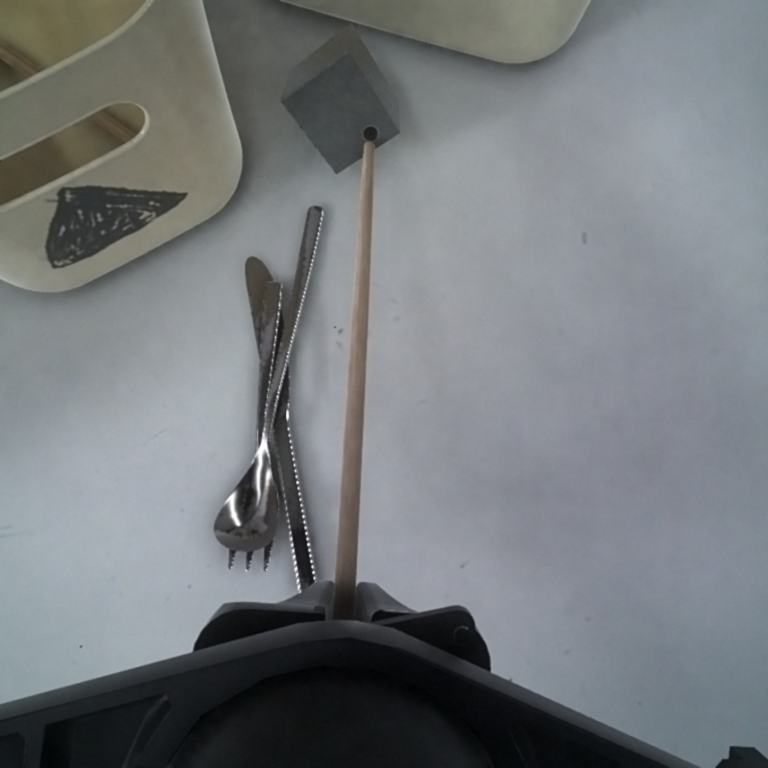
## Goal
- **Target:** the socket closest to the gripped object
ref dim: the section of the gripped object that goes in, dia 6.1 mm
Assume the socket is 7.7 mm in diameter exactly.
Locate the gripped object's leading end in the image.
[369, 144]
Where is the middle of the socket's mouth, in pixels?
[370, 133]
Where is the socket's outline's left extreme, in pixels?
[363, 133]
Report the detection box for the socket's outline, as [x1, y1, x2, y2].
[363, 126, 378, 141]
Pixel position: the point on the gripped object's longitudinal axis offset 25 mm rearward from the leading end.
[367, 179]
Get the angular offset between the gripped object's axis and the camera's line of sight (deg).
39 deg
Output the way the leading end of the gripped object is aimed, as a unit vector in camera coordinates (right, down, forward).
[0.03, -0.88, 0.47]
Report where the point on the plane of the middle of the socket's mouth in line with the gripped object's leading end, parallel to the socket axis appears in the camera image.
[369, 141]
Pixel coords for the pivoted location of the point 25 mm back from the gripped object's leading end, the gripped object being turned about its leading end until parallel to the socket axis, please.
[368, 168]
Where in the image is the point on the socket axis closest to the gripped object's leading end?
[370, 137]
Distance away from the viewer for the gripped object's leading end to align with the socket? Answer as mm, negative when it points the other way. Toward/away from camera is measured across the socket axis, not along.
-4.0
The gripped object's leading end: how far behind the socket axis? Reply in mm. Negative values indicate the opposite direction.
4.0
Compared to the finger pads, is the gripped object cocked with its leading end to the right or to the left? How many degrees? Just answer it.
left, 2 deg
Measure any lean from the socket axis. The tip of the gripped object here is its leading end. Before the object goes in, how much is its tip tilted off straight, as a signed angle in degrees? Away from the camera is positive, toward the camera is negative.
-13°
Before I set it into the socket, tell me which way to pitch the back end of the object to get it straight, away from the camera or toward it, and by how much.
Toward the camera by 13°
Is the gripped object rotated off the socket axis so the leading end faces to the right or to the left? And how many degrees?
right, 1 deg
